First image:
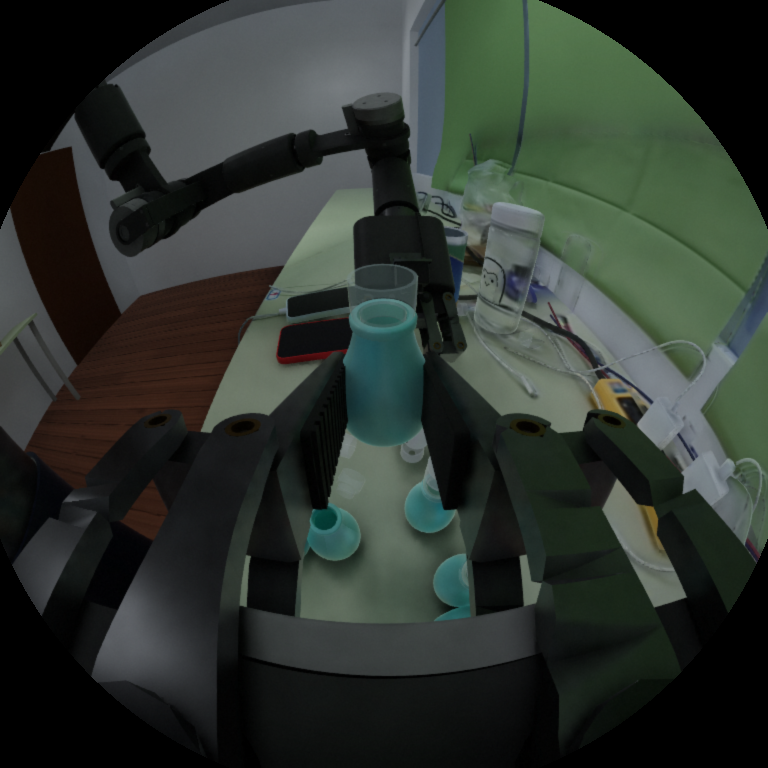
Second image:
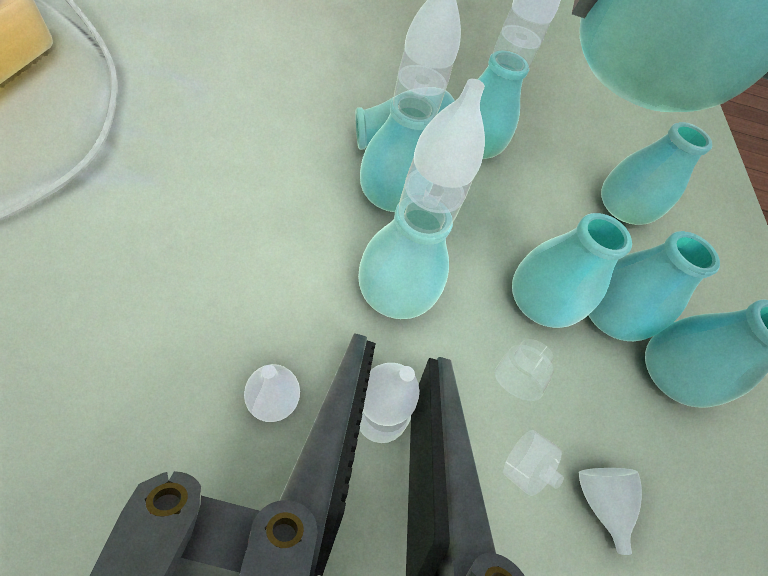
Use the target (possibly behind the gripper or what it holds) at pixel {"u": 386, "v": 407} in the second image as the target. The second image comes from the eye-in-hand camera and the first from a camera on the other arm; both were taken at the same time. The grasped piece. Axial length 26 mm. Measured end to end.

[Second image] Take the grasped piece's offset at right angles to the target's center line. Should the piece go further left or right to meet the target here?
right
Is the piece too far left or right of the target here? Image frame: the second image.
left
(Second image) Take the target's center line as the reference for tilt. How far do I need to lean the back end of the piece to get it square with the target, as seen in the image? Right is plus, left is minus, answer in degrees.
-3°
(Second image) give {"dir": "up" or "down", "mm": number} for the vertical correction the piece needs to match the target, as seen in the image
{"dir": "down", "mm": 1.0}
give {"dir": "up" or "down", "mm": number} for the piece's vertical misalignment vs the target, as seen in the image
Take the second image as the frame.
{"dir": "up", "mm": 1.0}
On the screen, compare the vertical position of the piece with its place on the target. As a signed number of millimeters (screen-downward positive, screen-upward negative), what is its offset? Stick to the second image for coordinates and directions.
-1.0 mm
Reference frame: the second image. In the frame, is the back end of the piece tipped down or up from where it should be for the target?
down
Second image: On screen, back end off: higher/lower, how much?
Lower, 2°
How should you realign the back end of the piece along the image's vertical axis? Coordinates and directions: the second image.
Tilt it up
